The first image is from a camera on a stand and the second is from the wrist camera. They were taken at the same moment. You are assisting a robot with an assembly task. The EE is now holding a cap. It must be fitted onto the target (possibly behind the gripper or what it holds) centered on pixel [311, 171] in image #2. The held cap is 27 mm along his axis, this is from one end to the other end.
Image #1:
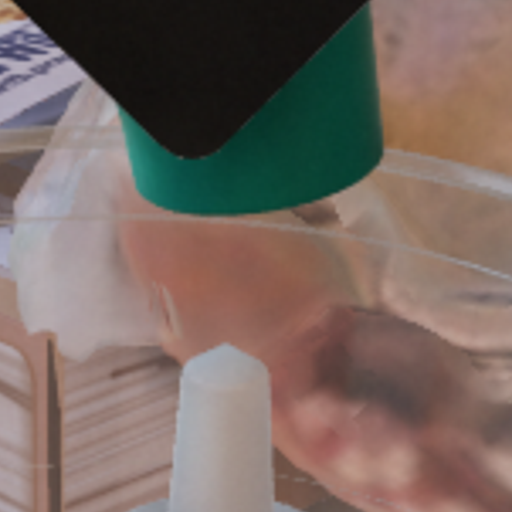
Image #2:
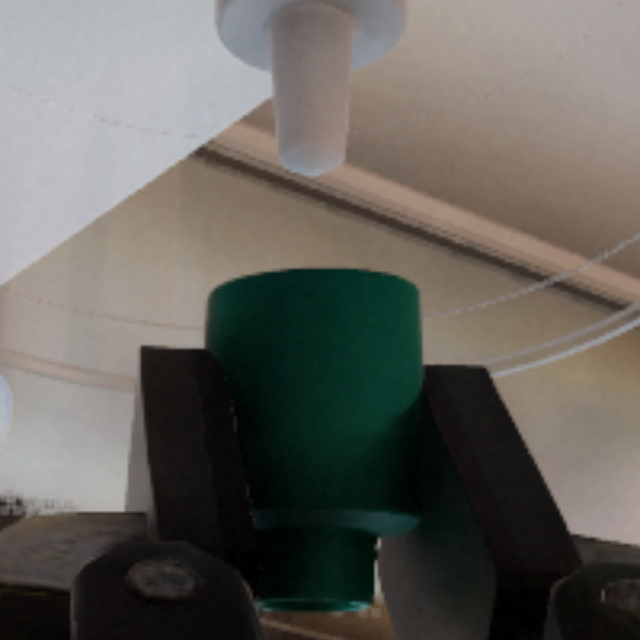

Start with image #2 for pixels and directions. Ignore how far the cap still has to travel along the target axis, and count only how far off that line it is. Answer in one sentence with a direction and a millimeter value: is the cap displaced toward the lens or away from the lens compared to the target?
It is displaced 2 mm toward the lens.

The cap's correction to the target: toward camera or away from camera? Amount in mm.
Away from camera, 2 mm.

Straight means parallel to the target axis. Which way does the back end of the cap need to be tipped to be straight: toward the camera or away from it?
The back end needs to be tipped toward the camera.

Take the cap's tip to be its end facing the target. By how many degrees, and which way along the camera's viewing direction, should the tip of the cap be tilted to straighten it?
11.1° away from the camera

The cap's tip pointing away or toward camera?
toward
